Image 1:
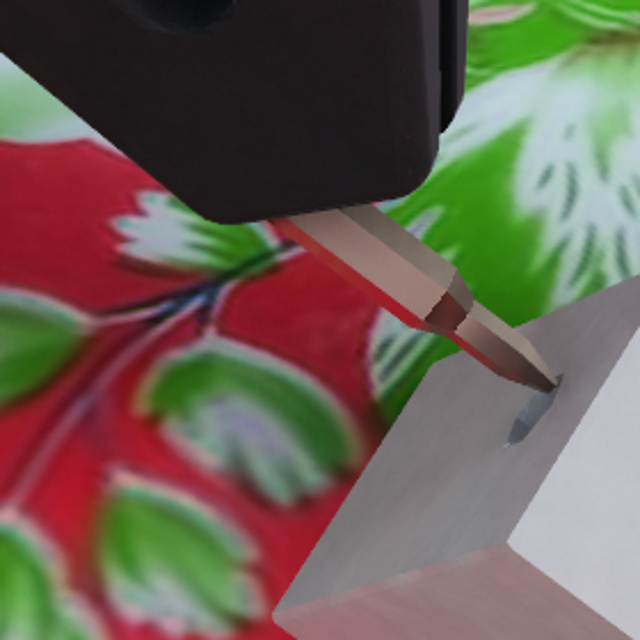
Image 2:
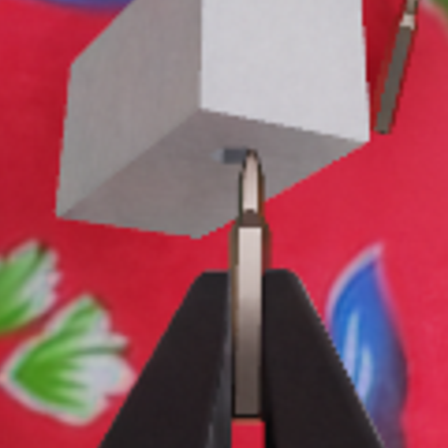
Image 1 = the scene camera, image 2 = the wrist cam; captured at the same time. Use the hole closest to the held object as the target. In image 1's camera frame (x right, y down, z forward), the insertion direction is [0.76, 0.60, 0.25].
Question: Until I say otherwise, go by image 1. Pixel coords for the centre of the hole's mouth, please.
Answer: (534, 410)

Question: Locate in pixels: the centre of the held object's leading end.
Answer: (552, 387)

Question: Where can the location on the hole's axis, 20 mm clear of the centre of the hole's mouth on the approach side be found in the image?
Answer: (273, 212)

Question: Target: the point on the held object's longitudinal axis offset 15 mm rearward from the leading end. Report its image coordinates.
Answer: (353, 237)

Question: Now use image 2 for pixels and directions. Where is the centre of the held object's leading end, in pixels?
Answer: (251, 150)

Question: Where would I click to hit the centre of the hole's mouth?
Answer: (234, 155)

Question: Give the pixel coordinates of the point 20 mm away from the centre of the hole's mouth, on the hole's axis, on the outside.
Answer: (232, 342)

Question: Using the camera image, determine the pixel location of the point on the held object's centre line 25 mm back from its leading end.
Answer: (247, 399)

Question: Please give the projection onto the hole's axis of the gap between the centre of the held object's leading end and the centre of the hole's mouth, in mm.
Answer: 1 mm

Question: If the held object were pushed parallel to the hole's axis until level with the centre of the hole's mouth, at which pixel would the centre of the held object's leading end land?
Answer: (251, 142)

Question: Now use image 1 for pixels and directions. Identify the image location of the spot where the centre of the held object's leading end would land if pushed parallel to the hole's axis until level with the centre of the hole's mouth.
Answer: (564, 396)

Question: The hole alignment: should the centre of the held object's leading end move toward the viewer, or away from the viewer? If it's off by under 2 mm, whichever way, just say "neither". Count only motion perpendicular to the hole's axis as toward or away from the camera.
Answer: away

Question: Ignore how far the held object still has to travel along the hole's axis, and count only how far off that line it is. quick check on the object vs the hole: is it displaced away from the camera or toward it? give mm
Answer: toward the camera, 4 mm

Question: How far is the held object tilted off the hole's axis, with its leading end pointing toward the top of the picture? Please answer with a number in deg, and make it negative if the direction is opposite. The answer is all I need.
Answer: 0
